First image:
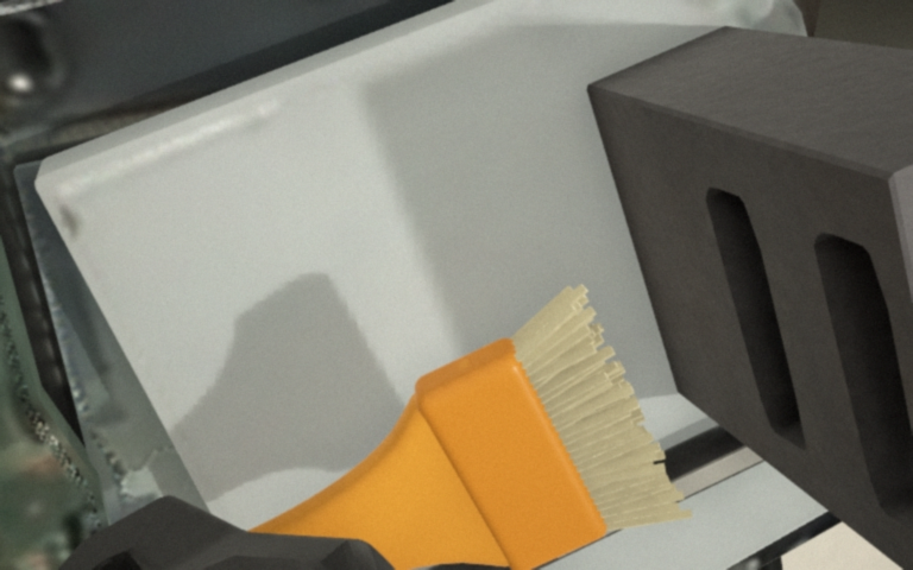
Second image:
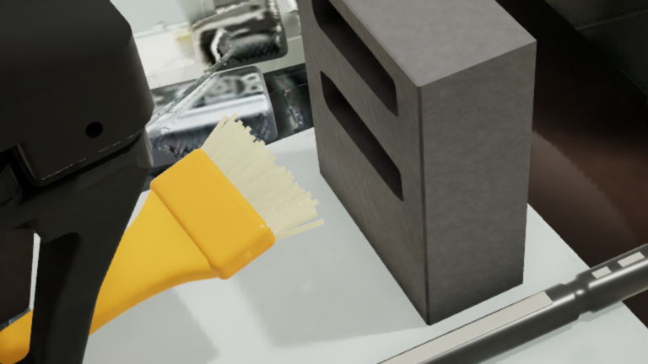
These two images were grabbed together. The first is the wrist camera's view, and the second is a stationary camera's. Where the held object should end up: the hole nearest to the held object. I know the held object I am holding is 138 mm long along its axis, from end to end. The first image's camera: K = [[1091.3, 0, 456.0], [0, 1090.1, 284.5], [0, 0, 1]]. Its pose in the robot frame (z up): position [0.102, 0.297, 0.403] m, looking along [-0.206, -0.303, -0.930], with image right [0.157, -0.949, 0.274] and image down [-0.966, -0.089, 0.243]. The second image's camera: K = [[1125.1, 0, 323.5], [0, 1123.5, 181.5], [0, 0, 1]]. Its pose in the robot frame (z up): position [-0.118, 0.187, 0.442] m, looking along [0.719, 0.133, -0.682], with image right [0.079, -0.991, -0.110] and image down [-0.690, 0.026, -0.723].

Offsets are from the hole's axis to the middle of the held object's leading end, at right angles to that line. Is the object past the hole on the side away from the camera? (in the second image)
No
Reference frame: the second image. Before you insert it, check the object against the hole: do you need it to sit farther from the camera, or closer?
Farther
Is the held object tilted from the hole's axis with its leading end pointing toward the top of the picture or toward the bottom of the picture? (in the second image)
up
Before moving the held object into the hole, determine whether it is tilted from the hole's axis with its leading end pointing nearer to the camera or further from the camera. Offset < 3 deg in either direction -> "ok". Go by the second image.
nearer
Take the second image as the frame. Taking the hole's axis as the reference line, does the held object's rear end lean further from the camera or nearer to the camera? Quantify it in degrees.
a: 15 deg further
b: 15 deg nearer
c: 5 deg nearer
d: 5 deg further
d
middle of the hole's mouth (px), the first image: [758, 323]
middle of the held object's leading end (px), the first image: [640, 399]
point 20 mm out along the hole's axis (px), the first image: [630, 384]
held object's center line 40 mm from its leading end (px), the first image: [371, 523]
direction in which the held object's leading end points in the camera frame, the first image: [0.90, -0.43, -0.10]
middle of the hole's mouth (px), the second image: [360, 133]
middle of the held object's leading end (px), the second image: [279, 161]
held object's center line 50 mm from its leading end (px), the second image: [91, 299]
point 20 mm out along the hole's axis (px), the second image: [279, 165]
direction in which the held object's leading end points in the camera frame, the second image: [0.79, -0.59, 0.15]
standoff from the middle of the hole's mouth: 20.2 mm
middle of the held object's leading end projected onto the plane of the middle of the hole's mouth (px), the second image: [361, 128]
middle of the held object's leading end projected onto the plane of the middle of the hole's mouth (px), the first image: [770, 336]
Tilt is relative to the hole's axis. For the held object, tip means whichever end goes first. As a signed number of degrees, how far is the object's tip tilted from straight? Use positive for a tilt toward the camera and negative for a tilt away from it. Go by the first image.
+15°
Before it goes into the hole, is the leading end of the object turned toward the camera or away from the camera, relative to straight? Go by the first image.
toward
